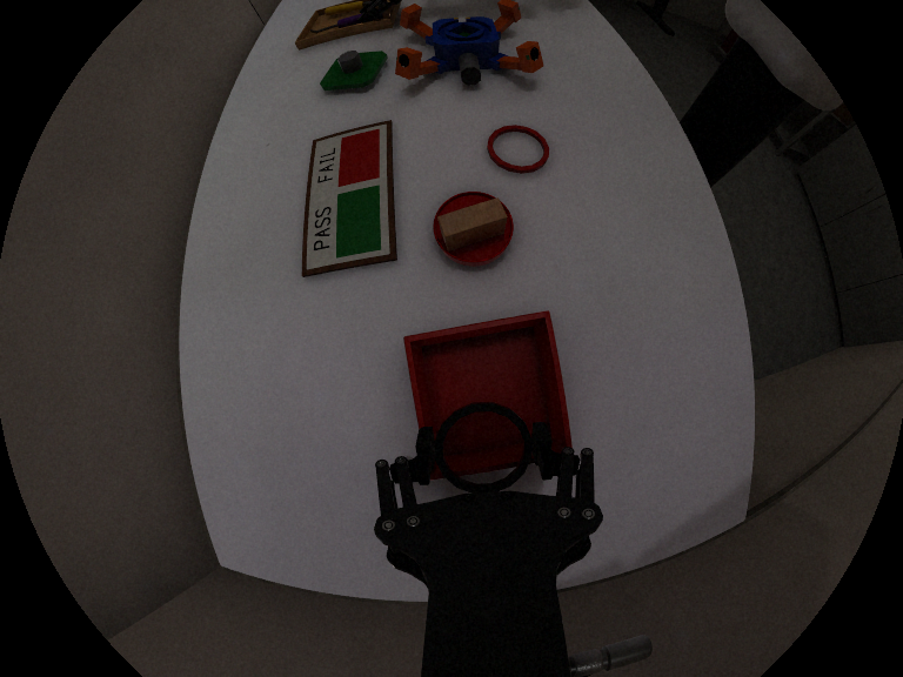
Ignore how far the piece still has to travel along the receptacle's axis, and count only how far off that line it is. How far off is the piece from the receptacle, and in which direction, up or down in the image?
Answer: 29.3 mm down
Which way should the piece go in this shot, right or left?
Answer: It should go right.
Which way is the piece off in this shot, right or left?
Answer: It's off to the left.
